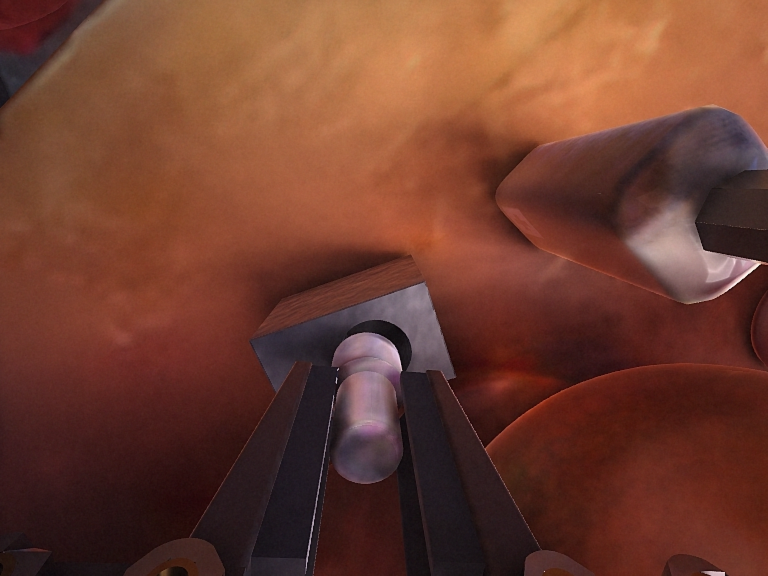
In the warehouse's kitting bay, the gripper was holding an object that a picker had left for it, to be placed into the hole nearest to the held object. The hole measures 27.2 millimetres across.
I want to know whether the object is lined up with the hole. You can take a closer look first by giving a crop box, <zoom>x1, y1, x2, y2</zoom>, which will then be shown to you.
<zoom>260, 250, 500, 490</zoom>
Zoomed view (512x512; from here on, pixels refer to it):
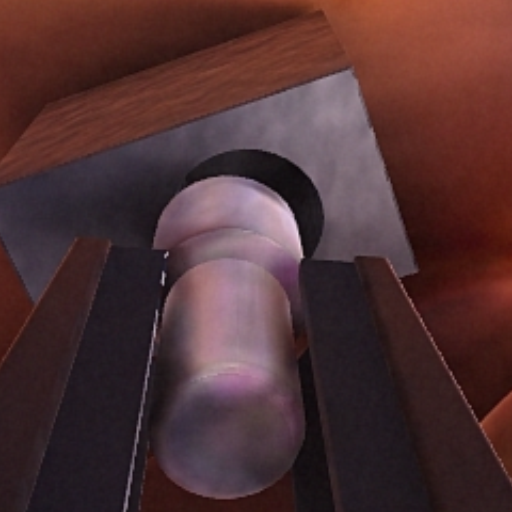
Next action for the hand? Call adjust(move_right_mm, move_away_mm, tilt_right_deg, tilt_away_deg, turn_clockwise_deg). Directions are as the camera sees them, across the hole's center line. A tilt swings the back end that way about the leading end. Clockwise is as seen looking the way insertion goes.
adjust(3.3, -0.7, -1, 1, 0)
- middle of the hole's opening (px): (246, 221)
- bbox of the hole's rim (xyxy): [169, 149, 323, 289]
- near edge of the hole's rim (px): (248, 148)
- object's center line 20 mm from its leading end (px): (227, 306)
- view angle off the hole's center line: 27°
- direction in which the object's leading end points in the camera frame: [-0.05, -0.27, 0.96]
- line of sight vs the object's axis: 28°
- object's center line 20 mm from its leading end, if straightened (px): (224, 307)
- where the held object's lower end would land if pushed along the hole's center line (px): (227, 224)
